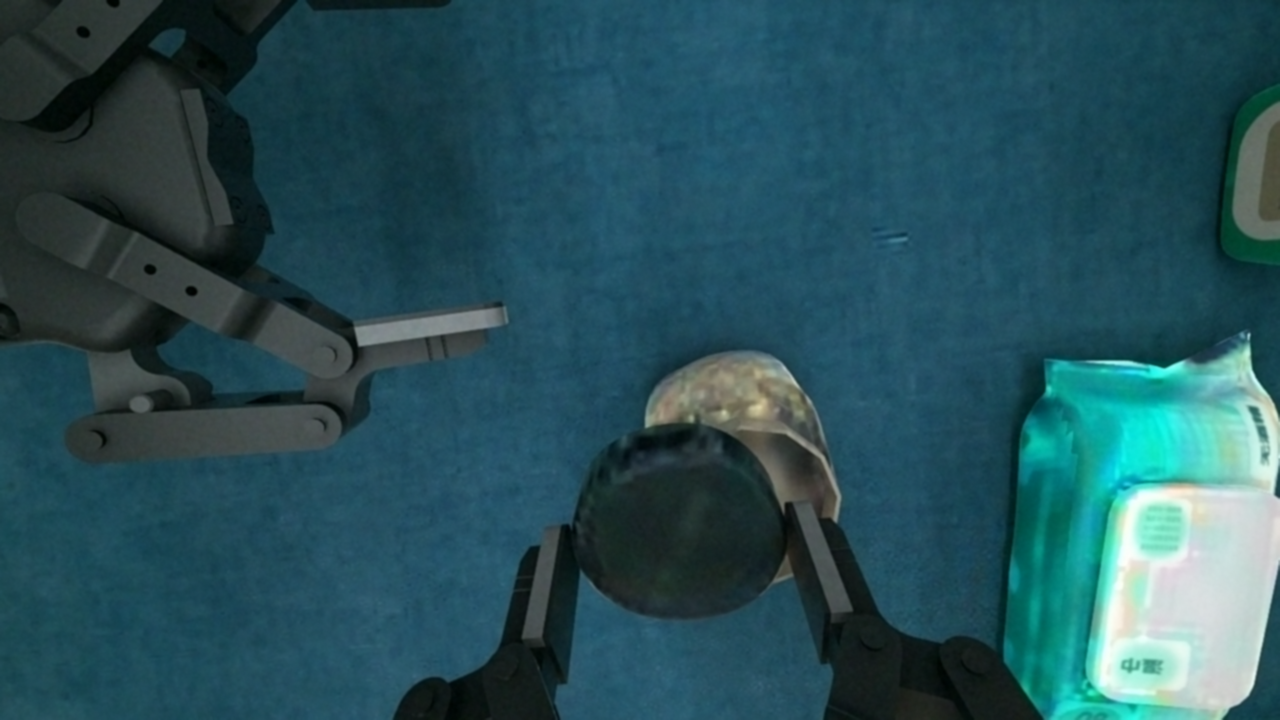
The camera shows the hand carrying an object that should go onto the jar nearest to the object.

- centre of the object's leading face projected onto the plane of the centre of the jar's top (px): [676, 490]
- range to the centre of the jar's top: 18.8 cm
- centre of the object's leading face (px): [678, 512]
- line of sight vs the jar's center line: 27°
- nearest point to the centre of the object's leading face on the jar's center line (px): [762, 531]
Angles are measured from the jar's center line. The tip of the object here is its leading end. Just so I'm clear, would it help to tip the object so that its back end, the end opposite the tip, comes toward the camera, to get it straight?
Yes
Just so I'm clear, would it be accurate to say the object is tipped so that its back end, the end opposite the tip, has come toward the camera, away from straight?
No
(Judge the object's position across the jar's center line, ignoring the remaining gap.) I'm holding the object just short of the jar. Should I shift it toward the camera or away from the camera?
I should shift it away from the camera.
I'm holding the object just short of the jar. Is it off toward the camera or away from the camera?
It's off toward the camera.
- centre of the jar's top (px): [753, 508]
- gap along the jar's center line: 16 mm
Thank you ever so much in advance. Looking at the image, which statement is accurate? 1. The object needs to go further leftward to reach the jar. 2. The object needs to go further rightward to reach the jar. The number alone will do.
2
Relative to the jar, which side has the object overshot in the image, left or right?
Left
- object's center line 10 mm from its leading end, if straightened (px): [679, 527]
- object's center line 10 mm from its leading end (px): [680, 534]
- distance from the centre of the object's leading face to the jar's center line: 28 mm
